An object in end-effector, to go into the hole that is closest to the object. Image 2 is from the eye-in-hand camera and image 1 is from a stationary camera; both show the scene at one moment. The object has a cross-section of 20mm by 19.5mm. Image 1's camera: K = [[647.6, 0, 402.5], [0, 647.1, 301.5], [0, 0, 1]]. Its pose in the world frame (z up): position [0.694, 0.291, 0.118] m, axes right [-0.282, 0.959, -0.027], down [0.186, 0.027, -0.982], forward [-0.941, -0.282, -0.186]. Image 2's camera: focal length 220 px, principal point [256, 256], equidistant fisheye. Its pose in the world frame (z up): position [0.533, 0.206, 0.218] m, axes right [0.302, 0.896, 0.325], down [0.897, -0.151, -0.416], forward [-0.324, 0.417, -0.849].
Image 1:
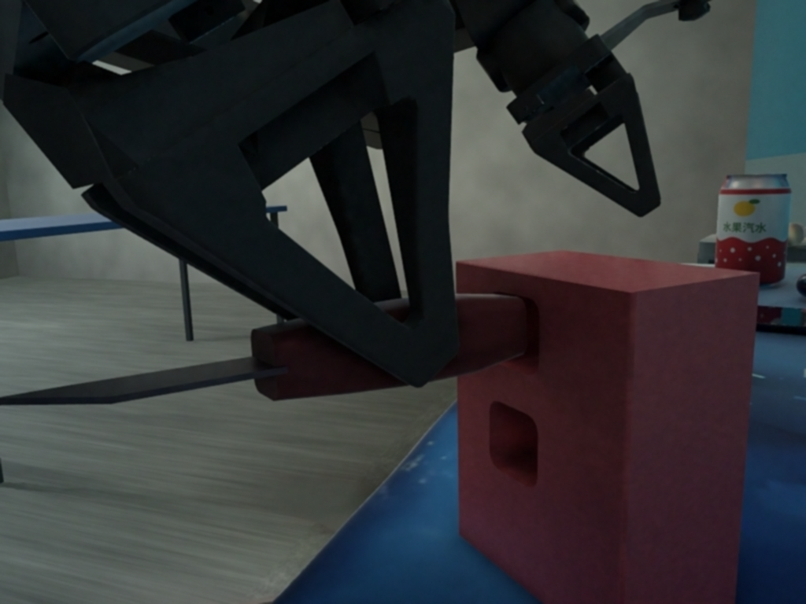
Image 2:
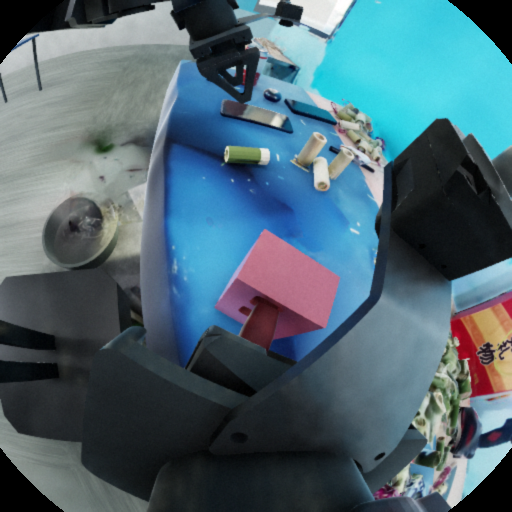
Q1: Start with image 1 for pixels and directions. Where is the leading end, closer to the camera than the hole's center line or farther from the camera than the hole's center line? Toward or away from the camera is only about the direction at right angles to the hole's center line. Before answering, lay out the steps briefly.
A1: Image 1: leading end at [506, 324], hole at [512, 332]
Image 2: leading end at [266, 309], hole at [265, 306]
Let g be the gap along the axis, d the offset away from image 1's camera, and s the offset downward in image 1
s ≈ -2.5 mm
In image 1 it looks 1.3 mm out along the axis: 0.79 g + 0.61 d + 0.01 s = 1.3
In image 2 it looks 1.6 mm across the axis (right is positive): -1.0 d + 0.05 s = 1.6
Solving: g = 3.0 mm, d = -1.7 mm
Answer: closer
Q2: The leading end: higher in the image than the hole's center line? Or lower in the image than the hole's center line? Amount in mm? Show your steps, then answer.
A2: Leading end at [506, 324], hole at [512, 332]
Gap along the axis ≈ 3.0 mm
Pushed straight in, it lands at [515, 322]
Its miss has a component of 9.1 px up in the image
Scale that way ≈ 3.63 px/mm
Offset = 9.1 / 3.63 = 2.5 mm
Answer: 2.5 mm higher
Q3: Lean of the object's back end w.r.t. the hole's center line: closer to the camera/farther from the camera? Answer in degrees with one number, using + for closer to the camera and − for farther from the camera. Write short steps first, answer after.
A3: If it were straight, the object would be seen about 53° from end-on
It's seen about 50° from end-on
Its back end leans 53 - 50 = 3° closer to the camera, so its leading end points farther from the camera
Answer: 3
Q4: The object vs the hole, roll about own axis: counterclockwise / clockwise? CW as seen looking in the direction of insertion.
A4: counterclockwise
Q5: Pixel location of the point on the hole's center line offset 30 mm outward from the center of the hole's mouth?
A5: [419, 348]
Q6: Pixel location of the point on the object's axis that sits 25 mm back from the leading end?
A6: [430, 336]
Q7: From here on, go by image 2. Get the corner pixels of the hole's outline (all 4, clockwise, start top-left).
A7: [247, 302], [257, 294], [285, 310], [272, 316]
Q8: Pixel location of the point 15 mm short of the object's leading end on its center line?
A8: [258, 329]
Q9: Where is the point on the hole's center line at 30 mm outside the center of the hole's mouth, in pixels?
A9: [247, 344]
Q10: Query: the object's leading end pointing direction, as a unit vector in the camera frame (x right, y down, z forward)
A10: [0.37, -0.77, 0.53]
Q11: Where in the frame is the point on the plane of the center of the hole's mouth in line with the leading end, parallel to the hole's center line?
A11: [268, 305]
